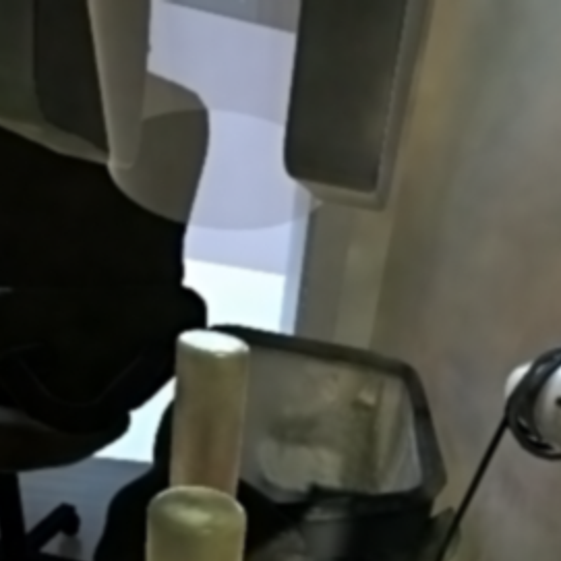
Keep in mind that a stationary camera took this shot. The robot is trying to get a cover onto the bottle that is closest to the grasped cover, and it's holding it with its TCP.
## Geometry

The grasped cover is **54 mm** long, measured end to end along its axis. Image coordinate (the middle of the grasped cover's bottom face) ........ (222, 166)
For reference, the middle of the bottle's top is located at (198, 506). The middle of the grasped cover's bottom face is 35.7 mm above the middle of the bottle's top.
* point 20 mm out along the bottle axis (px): (208, 340)
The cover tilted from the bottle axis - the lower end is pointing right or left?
right
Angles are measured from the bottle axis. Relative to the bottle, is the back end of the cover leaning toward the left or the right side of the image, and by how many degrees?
Toward the left side, 5 degrees
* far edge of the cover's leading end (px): (222, 110)
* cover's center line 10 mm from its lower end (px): (219, 42)
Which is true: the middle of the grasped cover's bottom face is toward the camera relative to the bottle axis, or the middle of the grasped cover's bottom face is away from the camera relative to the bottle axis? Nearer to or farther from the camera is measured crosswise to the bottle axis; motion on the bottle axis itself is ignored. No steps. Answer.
away
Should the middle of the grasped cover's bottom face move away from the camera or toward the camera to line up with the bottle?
toward
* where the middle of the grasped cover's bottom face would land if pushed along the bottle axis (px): (201, 496)
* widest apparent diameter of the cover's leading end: 225 px
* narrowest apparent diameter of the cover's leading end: 118 px
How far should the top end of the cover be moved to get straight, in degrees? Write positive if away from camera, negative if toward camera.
+20°
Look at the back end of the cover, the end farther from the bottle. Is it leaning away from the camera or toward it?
Toward it
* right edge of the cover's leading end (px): (331, 178)
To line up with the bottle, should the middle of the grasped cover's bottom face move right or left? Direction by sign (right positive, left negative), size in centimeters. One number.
-0.03
